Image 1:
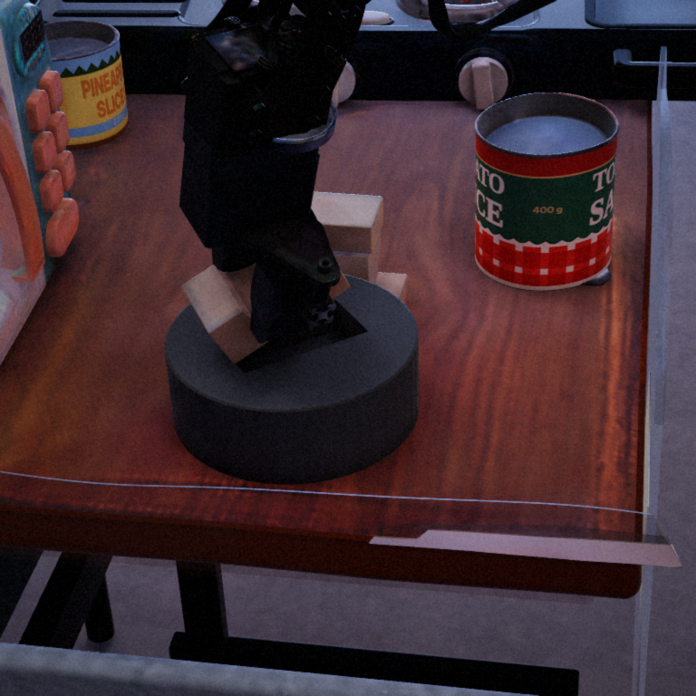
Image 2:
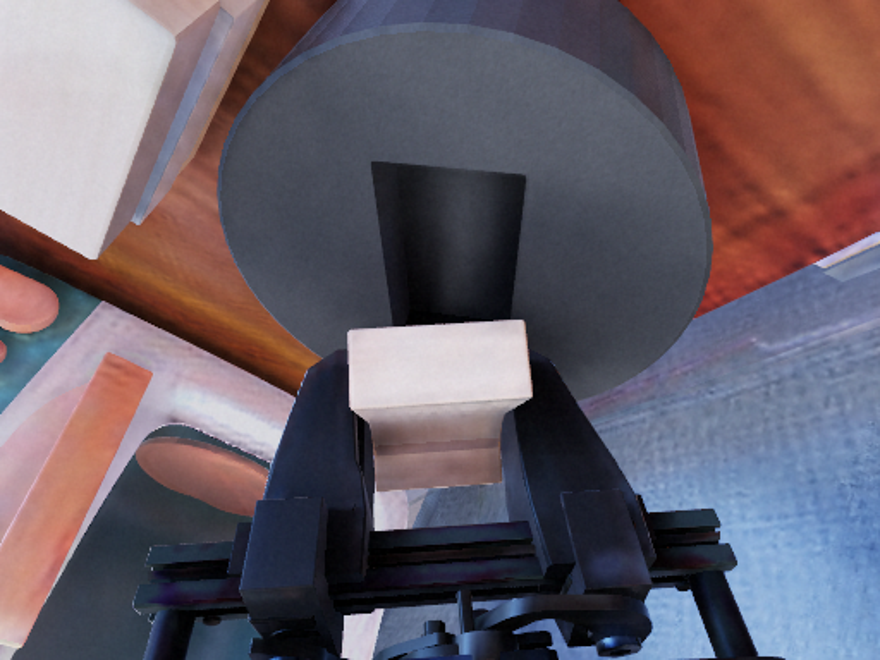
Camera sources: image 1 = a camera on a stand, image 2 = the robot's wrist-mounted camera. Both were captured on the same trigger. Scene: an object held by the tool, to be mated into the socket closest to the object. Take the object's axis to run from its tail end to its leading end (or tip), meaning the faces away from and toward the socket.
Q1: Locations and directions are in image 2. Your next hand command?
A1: Tilt the object's tail end 18.3° to the left and 24.9° nearer to the camera, pivoting on its leading end. Roll it 5.1° anticlockwise, as seen from its tail end. Shift the object 1.0 mm to the left and 5.2 mm nearer to the camera. Then push it straight in.
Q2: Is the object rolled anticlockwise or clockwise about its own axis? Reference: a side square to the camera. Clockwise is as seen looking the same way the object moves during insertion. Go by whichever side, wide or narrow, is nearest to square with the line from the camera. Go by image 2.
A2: clockwise
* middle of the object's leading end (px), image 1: (277, 302)
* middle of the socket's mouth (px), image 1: (291, 335)
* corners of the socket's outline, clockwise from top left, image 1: (214, 339), (335, 299), (368, 331), (243, 373)
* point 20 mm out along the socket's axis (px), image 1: (288, 296)
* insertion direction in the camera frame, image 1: [0.04, 0.83, 0.56]
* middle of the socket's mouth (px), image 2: (448, 281)
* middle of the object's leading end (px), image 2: (433, 357)
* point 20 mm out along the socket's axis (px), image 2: (431, 346)
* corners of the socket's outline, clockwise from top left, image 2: (370, 160), (526, 174), (504, 368), (396, 352)
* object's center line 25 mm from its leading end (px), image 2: (441, 475)
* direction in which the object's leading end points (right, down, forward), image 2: [-0.07, -0.97, 0.24]
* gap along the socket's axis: 18.8 mm
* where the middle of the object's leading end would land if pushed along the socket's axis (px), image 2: (448, 297)
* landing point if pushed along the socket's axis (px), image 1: (280, 338)
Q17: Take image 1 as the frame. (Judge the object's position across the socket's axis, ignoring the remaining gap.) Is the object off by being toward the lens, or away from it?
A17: Toward the lens, 2.2 mm.
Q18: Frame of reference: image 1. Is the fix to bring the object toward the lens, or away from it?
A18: Away from the lens, 2.2 mm.
